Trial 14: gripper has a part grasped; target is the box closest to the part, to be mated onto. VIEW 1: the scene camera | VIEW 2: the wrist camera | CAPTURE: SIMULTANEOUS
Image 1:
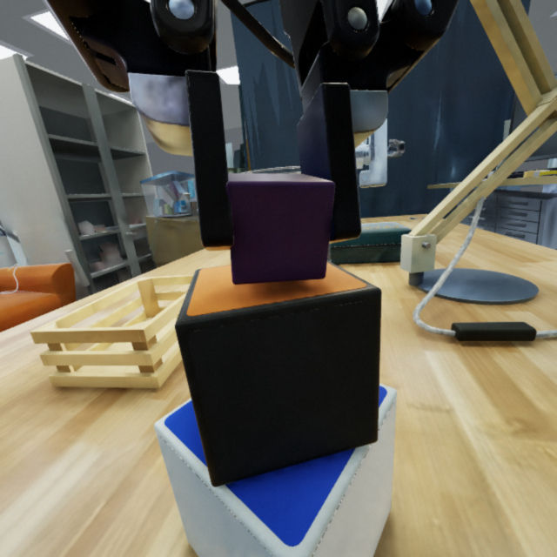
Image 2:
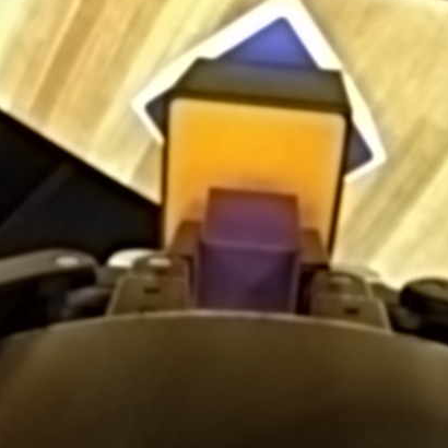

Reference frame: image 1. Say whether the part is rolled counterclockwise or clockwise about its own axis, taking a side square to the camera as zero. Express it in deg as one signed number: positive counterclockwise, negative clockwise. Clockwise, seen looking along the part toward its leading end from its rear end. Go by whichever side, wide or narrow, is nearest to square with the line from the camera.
10
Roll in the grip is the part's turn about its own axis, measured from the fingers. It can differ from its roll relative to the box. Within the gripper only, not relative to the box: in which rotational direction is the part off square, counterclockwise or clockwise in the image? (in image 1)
Clockwise
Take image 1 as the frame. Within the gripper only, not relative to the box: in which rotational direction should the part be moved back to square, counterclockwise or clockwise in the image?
Counterclockwise
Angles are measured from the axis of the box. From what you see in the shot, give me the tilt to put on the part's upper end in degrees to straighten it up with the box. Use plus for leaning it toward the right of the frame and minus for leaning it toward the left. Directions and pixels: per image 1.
-6°
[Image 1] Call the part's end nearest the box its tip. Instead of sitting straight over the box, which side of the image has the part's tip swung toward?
Left
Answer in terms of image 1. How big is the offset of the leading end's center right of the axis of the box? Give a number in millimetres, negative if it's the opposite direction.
2
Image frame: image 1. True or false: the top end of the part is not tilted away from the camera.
True
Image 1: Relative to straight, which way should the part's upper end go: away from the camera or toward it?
Its upper end should go away from the camera.
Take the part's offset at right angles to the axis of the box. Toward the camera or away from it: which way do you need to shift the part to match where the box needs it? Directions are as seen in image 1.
Away
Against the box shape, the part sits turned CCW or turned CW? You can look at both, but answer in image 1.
CW
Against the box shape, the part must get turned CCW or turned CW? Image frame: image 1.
CCW
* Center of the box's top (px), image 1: [267, 275]
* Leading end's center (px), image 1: [272, 264]
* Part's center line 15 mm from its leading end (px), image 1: [273, 215]
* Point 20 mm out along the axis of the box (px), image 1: [261, 216]
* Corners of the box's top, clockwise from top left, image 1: [194, 268], [315, 252], [384, 287], [172, 323]
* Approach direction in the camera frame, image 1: [0.09, 0.95, 0.29]
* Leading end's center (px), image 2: [249, 225]
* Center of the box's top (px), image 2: [250, 188]
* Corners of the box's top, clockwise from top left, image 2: [163, 89], [355, 108], [330, 276], [157, 256]
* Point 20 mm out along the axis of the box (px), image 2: [244, 218]
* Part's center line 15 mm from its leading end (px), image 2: [247, 258]
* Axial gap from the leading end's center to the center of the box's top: 6 mm
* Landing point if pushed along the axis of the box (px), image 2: [250, 216]
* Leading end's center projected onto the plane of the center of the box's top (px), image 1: [274, 283]
